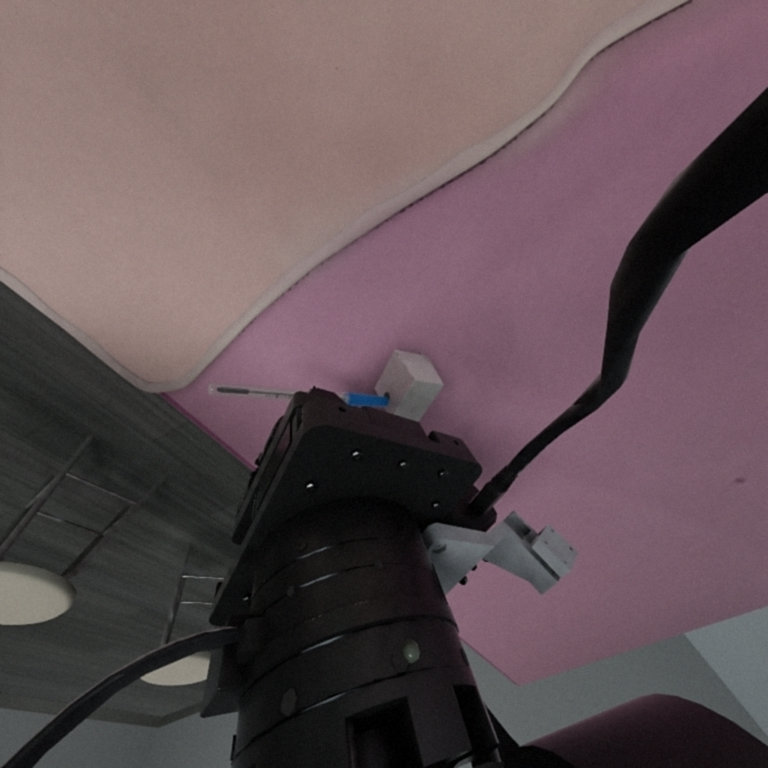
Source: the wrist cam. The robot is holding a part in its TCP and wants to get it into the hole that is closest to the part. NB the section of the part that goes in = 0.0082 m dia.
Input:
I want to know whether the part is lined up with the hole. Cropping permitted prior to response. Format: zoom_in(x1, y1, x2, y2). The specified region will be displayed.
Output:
zoom_in(330, 340, 430, 440)
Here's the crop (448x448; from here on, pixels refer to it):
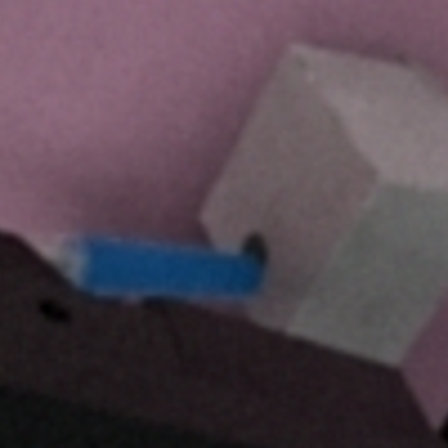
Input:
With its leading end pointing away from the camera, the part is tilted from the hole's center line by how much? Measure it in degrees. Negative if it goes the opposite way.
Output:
14
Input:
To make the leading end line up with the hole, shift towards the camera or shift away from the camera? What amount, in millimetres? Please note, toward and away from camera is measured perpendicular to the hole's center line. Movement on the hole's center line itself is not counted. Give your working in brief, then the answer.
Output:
Leading end at x=249, y=276, hole at x=253, y=257
Gap along the axis ≈ 2.4 mm
Pushed straight in, it lands at x=260, y=277
Its miss has a component of 9.5 px towards the camera
Scale that way ≈ 2.98 px/mm
Offset = 9.5 / 2.98 = 3.2 mm
=> away, 3.2 mm
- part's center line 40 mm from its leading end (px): x=76, y=264
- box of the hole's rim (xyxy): [239, 231, 267, 283]
